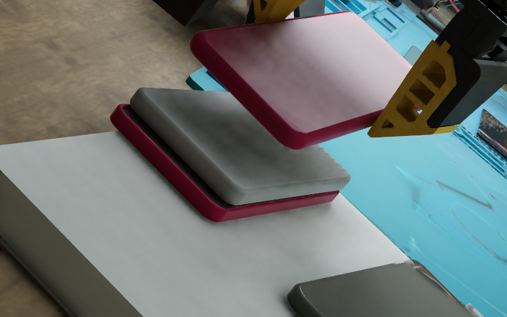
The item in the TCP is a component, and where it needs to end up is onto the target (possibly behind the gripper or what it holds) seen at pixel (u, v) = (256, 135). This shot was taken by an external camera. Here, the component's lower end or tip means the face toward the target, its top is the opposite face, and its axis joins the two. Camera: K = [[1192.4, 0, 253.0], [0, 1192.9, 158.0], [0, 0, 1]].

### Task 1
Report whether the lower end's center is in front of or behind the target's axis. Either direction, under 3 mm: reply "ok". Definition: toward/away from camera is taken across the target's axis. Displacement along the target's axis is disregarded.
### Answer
Behind

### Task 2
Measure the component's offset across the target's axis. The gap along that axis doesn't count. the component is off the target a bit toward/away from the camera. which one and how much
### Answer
away, 14.2 mm

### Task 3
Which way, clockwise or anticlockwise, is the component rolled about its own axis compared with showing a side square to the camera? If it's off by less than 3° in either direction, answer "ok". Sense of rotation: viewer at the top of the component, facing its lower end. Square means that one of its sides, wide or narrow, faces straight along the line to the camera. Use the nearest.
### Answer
Clockwise

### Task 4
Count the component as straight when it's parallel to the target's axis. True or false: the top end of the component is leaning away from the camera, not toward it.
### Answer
False

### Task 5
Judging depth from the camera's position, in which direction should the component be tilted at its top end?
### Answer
Away from the camera's position

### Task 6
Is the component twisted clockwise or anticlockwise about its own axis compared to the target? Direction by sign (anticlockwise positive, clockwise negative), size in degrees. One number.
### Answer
0

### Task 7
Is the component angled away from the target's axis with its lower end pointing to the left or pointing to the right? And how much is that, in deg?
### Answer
Right, 2°
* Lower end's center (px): (319, 79)
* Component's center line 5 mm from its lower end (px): (325, 71)
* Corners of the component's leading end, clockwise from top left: (180, 45), (344, 20), (434, 107), (288, 155)
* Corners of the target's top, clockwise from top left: (135, 84), (267, 92), (355, 178), (242, 192)
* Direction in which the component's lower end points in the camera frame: [-0.53, 0.70, 0.47]
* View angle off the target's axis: 74°
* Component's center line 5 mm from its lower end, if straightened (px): (326, 71)
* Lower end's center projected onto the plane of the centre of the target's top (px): (271, 137)
